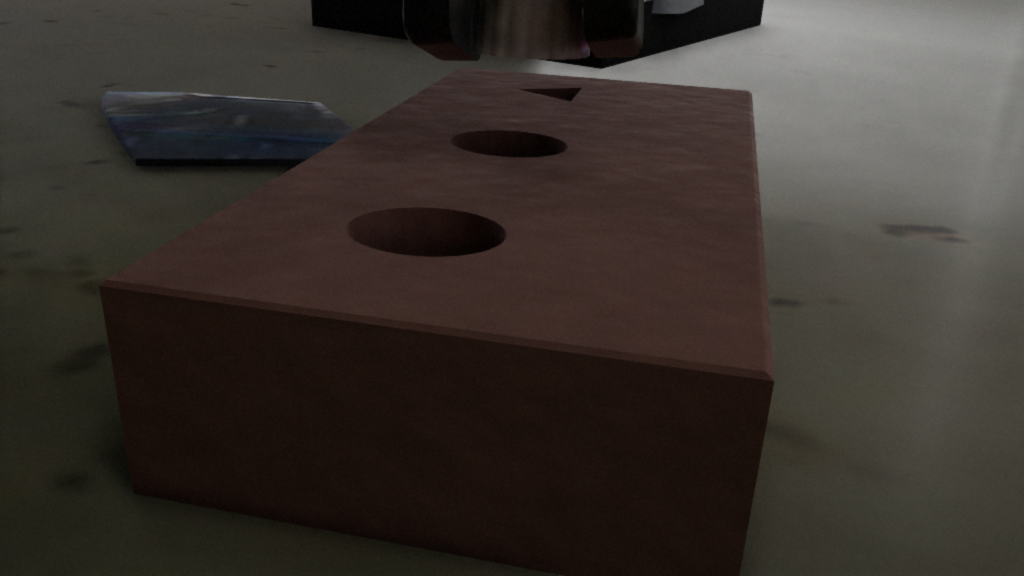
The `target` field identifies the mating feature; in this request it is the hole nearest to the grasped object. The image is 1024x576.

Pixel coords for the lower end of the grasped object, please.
(528, 52)
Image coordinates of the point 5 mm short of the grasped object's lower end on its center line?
(529, 18)
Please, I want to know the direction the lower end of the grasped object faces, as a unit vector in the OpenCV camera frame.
[-0.04, 0.93, 0.37]
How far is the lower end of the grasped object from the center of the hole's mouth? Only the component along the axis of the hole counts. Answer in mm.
17.1 mm
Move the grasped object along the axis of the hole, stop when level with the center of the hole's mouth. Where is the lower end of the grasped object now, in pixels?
(523, 160)
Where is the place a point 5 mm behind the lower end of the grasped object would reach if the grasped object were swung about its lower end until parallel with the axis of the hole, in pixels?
(529, 18)
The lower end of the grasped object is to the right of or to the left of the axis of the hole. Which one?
right
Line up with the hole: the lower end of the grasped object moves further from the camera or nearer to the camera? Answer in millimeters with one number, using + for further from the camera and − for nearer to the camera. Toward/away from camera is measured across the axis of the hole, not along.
10.5
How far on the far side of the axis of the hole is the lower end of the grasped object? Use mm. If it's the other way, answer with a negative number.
-10.5
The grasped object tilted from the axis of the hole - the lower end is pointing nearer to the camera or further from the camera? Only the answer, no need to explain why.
nearer
